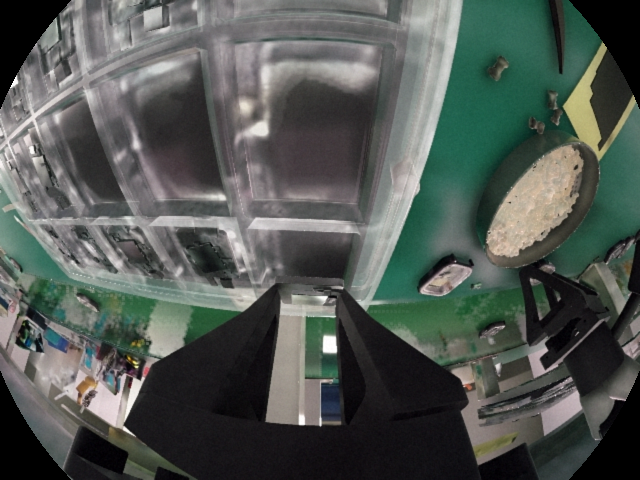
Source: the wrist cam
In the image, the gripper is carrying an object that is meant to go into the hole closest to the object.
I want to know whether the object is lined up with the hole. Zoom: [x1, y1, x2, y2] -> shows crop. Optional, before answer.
[200, 110, 430, 340]
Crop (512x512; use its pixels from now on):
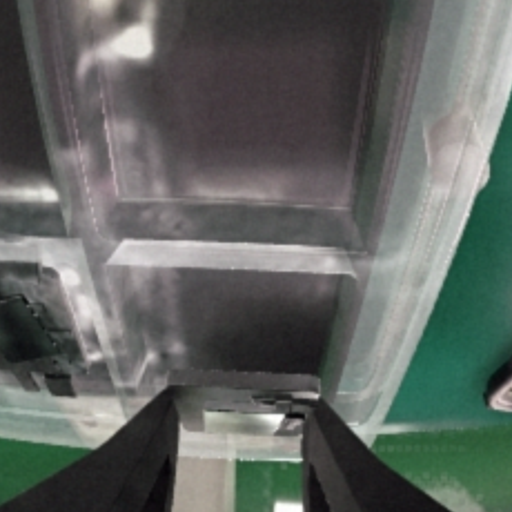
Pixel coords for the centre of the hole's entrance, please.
(232, 373)
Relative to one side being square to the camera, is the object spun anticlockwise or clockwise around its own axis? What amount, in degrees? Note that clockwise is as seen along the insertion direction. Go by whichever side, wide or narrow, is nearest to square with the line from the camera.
0.6° anticlockwise
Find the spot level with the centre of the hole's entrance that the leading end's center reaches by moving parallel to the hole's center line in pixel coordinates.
(243, 379)
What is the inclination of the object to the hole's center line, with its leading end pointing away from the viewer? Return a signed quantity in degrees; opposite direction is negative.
-14.5
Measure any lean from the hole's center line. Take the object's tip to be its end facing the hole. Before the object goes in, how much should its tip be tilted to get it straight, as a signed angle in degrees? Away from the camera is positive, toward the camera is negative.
+14.5°
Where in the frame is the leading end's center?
(242, 400)
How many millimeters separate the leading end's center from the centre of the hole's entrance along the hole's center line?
5.7 mm
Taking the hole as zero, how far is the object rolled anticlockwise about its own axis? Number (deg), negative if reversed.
0.2
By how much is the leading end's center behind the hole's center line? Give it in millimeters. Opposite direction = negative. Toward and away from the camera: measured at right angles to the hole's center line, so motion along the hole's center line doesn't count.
1.9
